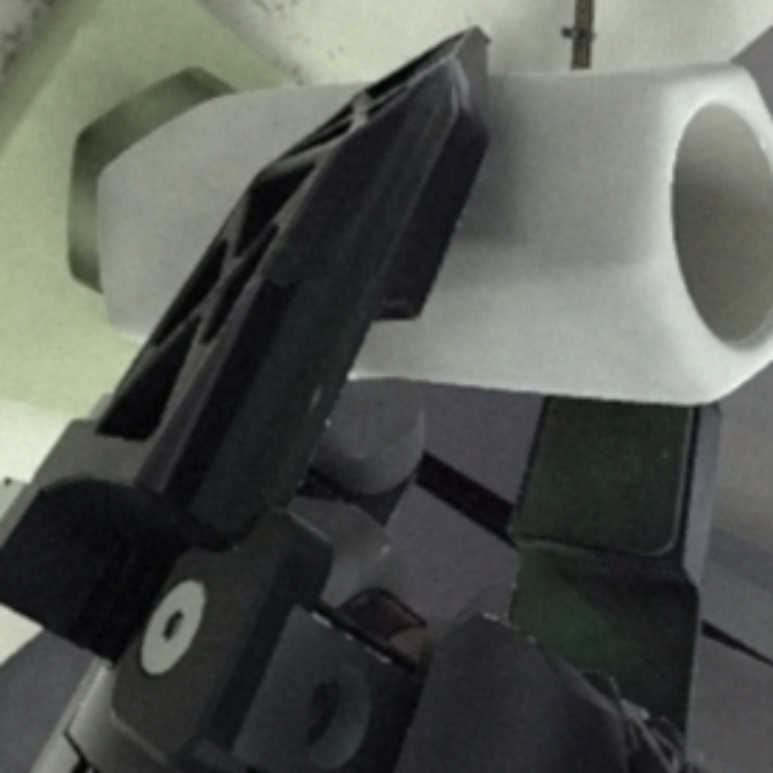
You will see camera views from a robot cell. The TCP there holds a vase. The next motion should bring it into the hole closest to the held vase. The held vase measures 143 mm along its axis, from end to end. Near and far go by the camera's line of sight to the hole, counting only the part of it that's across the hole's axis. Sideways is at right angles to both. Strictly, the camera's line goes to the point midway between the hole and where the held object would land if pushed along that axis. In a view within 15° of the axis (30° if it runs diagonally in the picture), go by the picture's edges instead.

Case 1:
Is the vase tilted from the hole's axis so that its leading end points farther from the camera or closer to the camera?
farther
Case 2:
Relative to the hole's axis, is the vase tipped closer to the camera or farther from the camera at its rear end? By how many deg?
closer, 14°
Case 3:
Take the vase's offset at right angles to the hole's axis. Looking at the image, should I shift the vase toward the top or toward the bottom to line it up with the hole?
Shift it toward the top of the image.
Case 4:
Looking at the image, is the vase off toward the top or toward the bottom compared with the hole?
It's off toward the bottom of the image.
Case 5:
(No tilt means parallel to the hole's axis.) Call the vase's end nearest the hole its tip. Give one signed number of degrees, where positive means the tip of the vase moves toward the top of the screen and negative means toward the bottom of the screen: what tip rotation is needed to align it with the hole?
12
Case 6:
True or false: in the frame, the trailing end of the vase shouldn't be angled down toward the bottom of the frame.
False
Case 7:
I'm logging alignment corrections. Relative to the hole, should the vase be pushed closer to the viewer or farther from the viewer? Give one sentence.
It should be pushed closer to the viewer.
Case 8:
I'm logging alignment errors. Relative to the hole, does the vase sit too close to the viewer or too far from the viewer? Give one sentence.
It sits too far from the viewer.
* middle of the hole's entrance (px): [186, 195]
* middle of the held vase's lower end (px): [222, 235]
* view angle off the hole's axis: 35°
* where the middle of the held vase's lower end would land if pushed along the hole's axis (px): [184, 217]
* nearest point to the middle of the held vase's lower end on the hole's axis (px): [224, 211]
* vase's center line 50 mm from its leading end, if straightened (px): [346, 291]
